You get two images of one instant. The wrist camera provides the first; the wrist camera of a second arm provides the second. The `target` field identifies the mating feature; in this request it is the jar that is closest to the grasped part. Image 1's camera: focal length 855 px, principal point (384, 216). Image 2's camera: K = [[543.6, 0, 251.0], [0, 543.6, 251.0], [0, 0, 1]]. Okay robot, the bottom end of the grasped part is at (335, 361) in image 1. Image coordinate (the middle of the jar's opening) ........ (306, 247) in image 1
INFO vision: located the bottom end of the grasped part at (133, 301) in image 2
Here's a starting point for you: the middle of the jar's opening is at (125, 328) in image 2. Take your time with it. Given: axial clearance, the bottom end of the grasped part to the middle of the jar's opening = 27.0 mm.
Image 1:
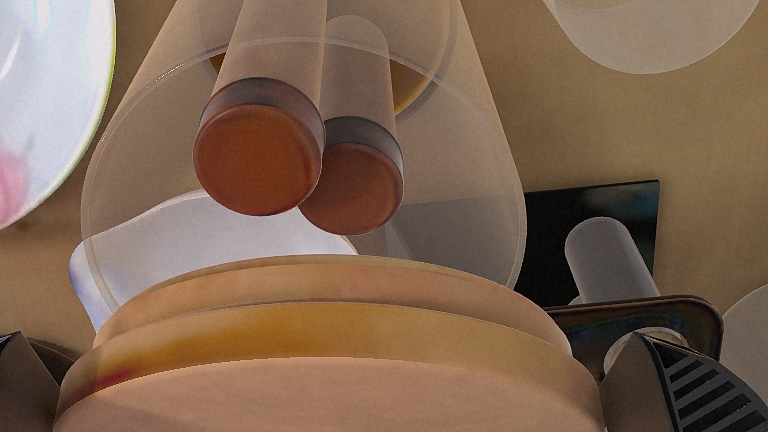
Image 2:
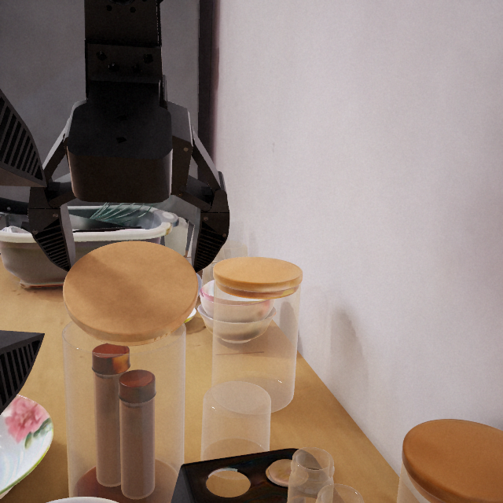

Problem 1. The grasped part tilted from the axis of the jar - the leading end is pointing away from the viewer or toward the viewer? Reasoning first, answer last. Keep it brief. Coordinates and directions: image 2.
If it were straight, the grasped part would be seen about 70° from end-on
It's seen about 44° from end-on
Its back end leans 70 - 44 = 26° toward the viewer, so its leading end points away from the viewer
=> away
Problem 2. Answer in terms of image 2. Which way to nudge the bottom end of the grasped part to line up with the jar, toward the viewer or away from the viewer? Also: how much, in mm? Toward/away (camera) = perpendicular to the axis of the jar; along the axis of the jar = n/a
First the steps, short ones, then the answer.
Image 2: leading end at (133, 301), jar at (125, 328)
Image 1: leading end at (335, 361), jar at (306, 247)
Let g be the gap along the axis, d the offset away from image 2's camera, and s the offset to the right in image 2
s ≈ 6.4 mm
In image 2 it looks 21.2 mm out along the axis: 0.92 g + 0.38 d = 21.2
In image 1 it looks 22.5 mm out along the axis: 0.56 g - 0.82 d - 0.12 s = 22.5
Solving: g = 27.1 mm, d = -9.9 mm
=> 9.9 mm away
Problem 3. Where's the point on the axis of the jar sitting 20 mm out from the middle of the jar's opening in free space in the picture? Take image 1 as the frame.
(301, 302)
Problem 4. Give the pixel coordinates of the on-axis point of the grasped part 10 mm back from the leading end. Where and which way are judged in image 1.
(334, 409)
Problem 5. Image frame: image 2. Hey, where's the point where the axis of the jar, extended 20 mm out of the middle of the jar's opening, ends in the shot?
(124, 305)
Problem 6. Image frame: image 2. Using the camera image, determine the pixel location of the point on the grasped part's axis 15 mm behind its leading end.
(132, 287)
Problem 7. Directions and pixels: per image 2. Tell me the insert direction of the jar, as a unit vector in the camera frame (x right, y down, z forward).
[-0.04, 0.97, 0.25]
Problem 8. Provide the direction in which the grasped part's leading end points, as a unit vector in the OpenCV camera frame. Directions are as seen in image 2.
[-0.10, 0.75, 0.65]
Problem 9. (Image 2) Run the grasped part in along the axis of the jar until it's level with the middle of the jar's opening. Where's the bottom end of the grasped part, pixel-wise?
(133, 333)
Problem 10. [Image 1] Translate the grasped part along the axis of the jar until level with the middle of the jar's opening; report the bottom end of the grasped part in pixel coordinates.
(337, 282)
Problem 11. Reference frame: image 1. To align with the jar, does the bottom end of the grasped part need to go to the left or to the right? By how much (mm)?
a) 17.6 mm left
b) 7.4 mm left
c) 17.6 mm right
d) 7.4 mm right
b
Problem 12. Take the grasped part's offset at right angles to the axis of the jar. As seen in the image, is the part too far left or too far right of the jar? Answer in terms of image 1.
Too far right
